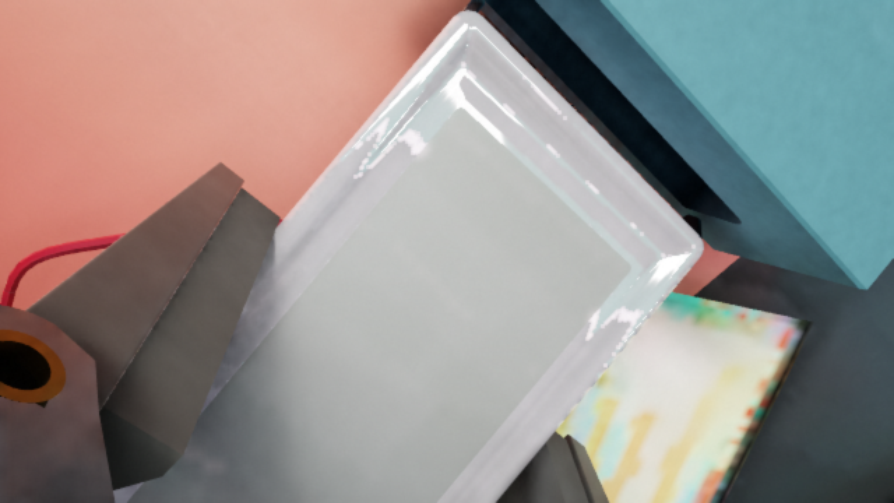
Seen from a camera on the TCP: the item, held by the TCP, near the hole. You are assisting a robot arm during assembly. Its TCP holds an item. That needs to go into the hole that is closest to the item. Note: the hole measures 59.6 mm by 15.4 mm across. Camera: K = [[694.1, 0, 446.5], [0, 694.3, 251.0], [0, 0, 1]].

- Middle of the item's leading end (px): [596, 116]
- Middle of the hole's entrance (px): [605, 102]
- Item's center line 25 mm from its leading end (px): [501, 229]
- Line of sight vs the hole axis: 71°
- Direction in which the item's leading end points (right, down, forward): [0.64, -0.77, 0.01]
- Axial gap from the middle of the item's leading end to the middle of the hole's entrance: 1.2 mm
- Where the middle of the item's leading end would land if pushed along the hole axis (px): [601, 110]
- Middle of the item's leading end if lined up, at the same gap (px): [601, 108]
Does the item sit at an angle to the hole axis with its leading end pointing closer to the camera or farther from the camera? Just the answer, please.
Closer
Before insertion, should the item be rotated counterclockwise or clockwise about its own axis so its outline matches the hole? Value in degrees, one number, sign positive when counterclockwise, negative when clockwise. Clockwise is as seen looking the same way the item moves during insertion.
1
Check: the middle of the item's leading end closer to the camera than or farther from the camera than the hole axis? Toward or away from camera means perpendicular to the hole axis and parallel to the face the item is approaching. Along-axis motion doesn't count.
Farther
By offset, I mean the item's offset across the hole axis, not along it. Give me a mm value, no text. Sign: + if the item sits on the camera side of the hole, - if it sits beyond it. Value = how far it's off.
-4.4
